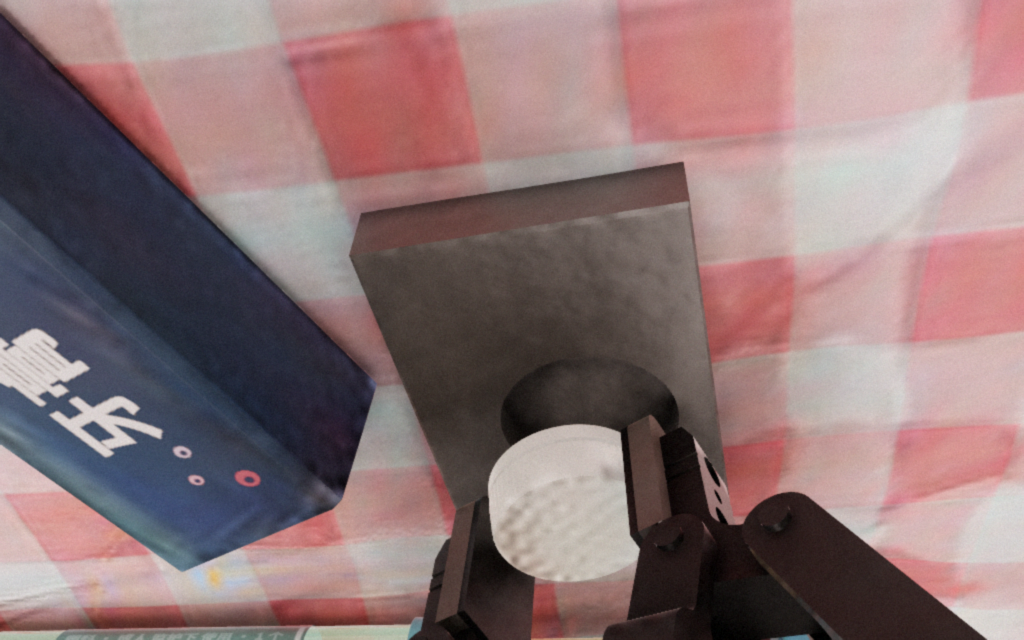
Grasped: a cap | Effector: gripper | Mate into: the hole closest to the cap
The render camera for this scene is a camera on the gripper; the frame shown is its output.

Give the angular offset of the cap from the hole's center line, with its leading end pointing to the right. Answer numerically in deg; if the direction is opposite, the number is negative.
-7

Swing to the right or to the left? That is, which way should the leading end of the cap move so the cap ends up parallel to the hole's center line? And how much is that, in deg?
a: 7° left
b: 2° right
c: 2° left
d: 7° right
d

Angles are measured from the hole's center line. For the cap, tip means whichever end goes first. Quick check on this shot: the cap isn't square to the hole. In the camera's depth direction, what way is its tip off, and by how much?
Away from the camera, 2°

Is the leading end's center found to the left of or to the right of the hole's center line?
left

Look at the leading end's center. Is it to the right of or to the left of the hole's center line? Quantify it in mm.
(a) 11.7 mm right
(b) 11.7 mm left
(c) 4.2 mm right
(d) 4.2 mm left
d

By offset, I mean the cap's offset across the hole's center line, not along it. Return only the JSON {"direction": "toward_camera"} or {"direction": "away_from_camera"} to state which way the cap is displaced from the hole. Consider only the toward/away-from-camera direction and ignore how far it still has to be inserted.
{"direction": "away_from_camera"}

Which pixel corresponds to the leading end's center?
(570, 482)

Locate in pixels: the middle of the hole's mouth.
(589, 421)

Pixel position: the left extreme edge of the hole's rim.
(500, 421)

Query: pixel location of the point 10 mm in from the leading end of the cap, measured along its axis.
(576, 518)

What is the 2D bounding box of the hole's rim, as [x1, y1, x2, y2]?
[500, 356, 678, 479]

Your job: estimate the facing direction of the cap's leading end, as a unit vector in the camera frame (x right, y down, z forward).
[-0.07, -0.62, 0.78]

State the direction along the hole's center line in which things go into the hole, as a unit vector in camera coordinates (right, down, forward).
[0.05, -0.66, 0.75]

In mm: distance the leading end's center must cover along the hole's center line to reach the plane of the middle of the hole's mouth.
14.7 mm

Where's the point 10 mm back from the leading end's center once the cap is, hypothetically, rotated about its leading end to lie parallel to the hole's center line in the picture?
(570, 520)

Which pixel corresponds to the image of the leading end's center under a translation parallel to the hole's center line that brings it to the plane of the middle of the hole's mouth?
(570, 432)
